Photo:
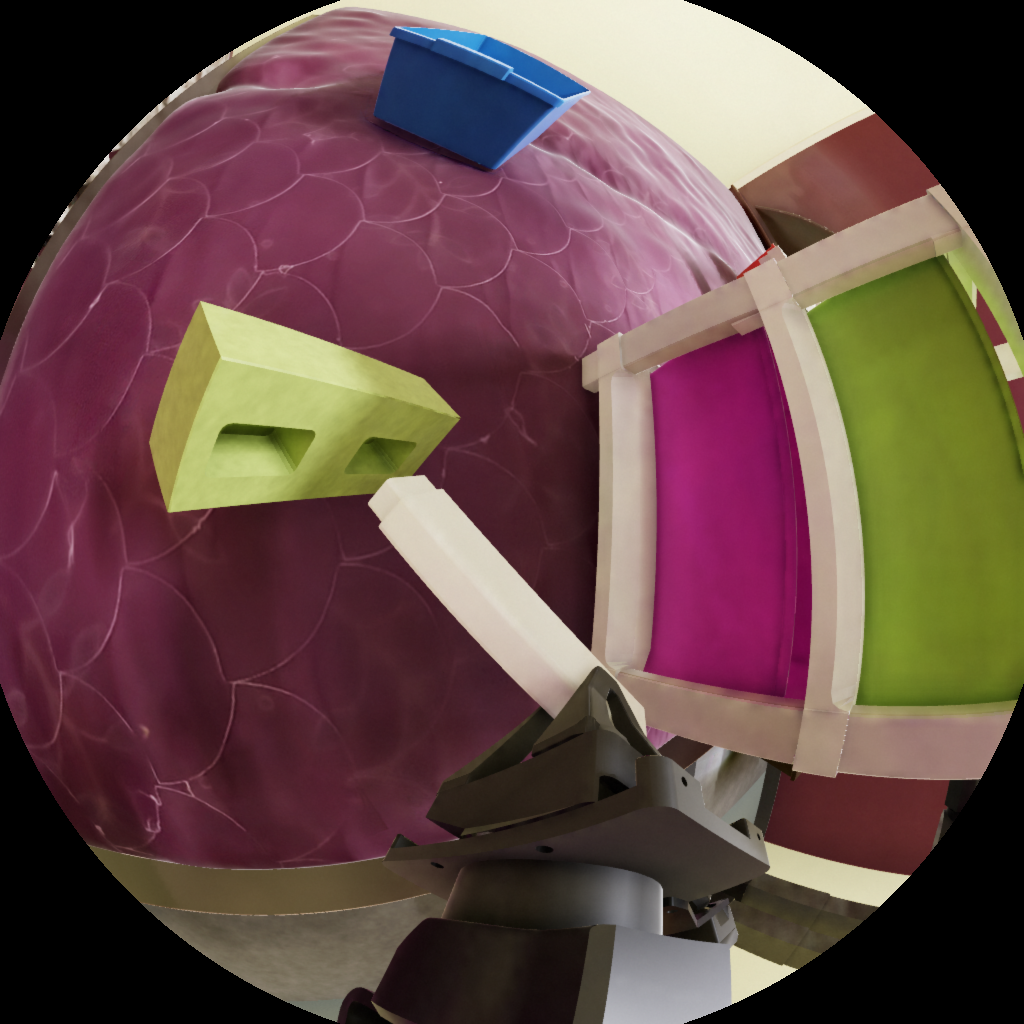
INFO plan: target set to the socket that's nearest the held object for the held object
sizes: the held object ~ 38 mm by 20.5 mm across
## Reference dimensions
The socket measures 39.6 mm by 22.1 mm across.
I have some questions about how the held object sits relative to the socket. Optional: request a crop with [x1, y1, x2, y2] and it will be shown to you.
[230, 390, 610, 770]
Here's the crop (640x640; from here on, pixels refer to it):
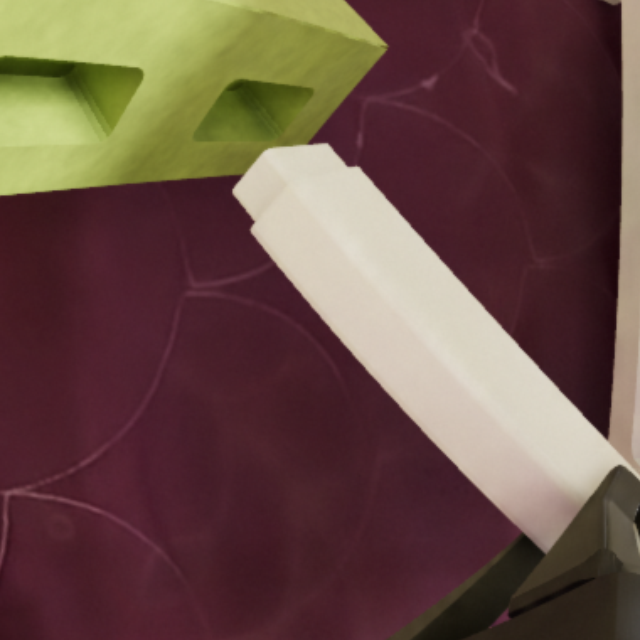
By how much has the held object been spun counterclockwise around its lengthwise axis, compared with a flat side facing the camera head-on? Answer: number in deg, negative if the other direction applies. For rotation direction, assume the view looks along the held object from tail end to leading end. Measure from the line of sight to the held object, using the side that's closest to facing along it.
26.6
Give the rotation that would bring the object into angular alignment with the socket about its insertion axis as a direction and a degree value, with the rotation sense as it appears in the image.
anticlockwise 2.1 deg
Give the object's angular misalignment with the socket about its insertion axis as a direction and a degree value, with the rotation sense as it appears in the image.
clockwise 2.1 deg
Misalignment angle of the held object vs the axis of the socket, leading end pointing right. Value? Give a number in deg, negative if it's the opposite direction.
-1.1
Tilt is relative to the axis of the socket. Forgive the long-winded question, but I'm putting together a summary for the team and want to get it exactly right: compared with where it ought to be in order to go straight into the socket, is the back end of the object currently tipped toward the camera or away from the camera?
Away
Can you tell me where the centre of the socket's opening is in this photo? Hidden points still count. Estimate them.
[256, 113]
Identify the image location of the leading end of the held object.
[282, 166]
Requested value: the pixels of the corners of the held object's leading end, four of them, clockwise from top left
[266, 148], [330, 143], [296, 181], [229, 193]
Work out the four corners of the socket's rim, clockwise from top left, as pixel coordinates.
[232, 77], [318, 88], [276, 141], [187, 142]
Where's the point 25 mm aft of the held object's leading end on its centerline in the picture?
[341, 236]
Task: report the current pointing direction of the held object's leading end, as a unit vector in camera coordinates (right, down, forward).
[-0.67, -0.74, 0.07]
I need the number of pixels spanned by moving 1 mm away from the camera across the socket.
1.7
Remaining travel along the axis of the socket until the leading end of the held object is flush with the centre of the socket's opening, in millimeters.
18.0 mm
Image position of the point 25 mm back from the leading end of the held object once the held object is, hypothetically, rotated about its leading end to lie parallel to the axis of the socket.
[338, 236]
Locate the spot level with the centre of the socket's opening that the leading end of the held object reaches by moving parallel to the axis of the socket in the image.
[246, 120]
